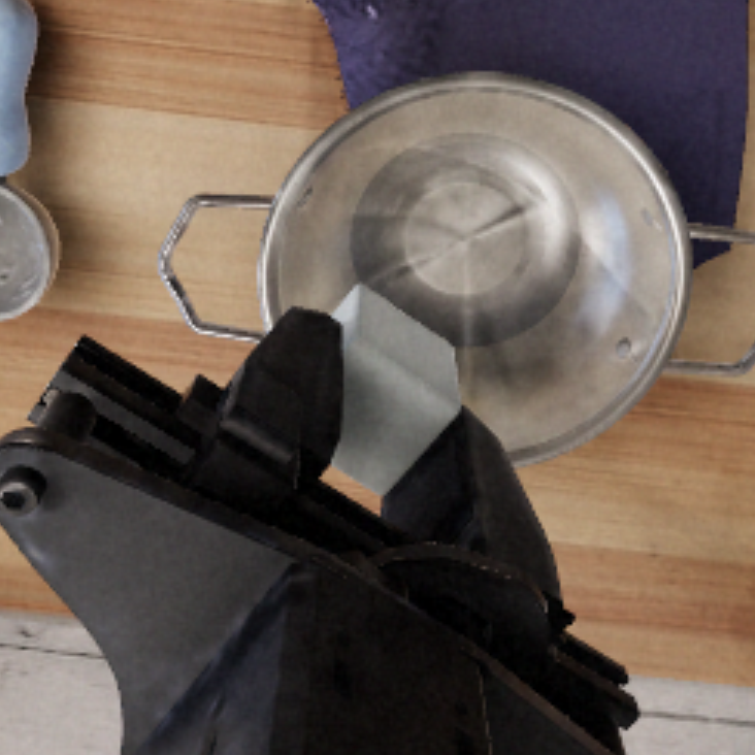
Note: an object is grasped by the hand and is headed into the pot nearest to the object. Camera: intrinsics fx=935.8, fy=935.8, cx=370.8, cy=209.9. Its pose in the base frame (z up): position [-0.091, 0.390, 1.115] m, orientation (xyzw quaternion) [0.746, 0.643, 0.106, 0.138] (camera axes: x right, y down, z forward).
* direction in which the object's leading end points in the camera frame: [0.02, -0.33, 0.94]
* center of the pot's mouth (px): (474, 290)
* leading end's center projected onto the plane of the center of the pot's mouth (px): (373, 303)
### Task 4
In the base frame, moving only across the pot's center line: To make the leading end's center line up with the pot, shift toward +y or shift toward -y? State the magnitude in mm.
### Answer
+y, 22.8 mm
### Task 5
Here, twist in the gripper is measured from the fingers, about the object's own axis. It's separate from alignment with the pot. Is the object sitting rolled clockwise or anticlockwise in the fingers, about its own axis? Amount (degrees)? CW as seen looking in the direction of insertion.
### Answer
clockwise, 1 degree
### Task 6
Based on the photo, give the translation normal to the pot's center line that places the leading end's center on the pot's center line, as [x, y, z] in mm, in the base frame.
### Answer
[-0.1, 22.8, 0.0]
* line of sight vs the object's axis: 28 degrees
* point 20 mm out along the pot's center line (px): (482, 331)
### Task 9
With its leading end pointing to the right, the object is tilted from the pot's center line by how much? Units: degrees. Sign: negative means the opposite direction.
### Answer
0
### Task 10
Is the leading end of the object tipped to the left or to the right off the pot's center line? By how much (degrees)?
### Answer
0 degrees
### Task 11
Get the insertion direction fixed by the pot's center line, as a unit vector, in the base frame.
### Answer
[0.00, 0.00, -1.00]
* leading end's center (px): (371, 356)
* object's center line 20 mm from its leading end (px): (369, 408)
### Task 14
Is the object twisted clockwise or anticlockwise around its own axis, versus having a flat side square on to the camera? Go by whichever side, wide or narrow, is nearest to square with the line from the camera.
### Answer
clockwise
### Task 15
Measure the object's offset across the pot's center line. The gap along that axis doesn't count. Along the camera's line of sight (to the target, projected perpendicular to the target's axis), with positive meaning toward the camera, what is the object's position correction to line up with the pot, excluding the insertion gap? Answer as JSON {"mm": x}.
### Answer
{"mm": 1.5}
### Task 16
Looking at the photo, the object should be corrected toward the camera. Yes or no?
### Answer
Yes
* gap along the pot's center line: 24.4 mm
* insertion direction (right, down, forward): [0.02, -0.34, 0.94]
